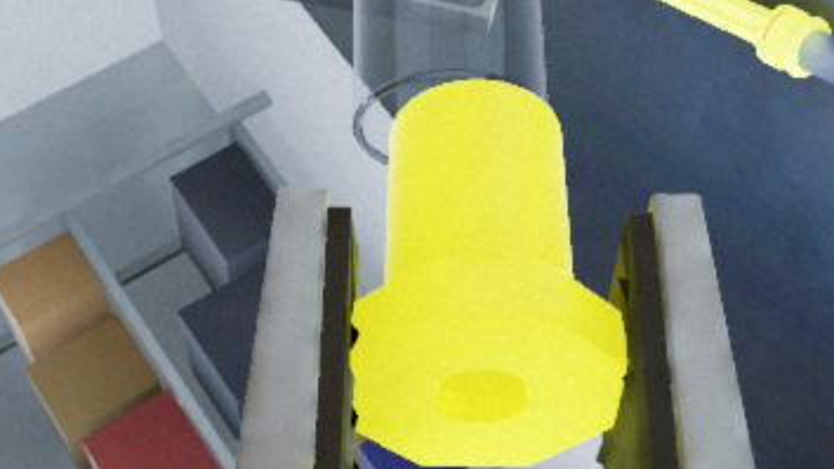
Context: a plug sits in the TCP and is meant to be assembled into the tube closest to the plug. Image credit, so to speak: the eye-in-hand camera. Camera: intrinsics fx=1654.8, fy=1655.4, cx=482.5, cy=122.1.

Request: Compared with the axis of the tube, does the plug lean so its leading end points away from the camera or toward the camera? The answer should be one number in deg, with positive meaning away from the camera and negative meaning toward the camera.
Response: 10
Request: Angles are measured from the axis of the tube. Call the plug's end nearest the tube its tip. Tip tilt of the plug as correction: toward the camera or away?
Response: As correction, the tip should be tilted 10° toward the camera.
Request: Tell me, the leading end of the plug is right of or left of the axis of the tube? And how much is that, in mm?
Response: right, 2.3 mm
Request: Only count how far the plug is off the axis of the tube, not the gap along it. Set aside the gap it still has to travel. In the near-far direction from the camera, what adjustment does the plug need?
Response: Move it farther from the camera.
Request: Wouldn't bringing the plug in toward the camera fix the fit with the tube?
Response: No
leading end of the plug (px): (475, 135)
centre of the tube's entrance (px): (451, 129)
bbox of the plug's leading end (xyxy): [390, 76, 561, 189]
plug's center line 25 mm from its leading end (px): (480, 361)
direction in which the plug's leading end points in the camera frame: [-0.02, -0.75, 0.66]
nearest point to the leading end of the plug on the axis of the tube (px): (451, 152)
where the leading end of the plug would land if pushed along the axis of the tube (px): (474, 111)
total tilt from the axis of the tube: 10 degrees
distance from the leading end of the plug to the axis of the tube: 3.8 mm
